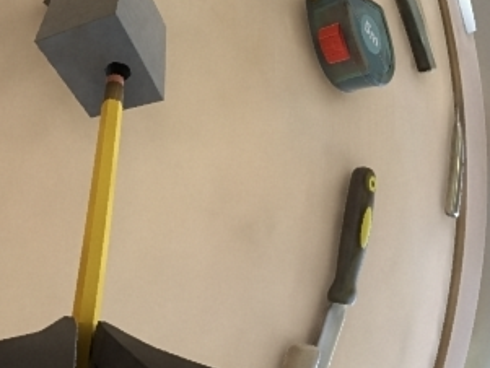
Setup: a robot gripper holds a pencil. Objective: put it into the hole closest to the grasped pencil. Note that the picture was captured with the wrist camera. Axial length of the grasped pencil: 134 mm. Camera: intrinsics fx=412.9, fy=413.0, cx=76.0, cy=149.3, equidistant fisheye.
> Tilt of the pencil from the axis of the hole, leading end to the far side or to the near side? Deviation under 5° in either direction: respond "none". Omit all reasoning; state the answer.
none
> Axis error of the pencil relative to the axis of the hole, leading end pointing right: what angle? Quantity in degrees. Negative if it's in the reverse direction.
-2
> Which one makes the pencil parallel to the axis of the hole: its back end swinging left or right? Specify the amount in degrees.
2° left
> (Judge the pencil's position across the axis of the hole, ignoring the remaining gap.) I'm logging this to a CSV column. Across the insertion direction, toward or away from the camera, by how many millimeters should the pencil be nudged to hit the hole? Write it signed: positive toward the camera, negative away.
2.0
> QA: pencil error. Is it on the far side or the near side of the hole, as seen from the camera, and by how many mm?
Far side, 2.0 mm
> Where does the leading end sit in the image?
(115, 79)
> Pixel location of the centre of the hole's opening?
(117, 71)
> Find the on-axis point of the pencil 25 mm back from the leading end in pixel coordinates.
(109, 127)
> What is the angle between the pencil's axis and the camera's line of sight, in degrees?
44
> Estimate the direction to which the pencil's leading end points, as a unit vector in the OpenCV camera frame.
[0.14, -0.80, 0.58]
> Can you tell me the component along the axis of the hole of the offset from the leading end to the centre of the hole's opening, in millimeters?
2.8
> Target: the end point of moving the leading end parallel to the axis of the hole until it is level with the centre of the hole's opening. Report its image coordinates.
(115, 75)
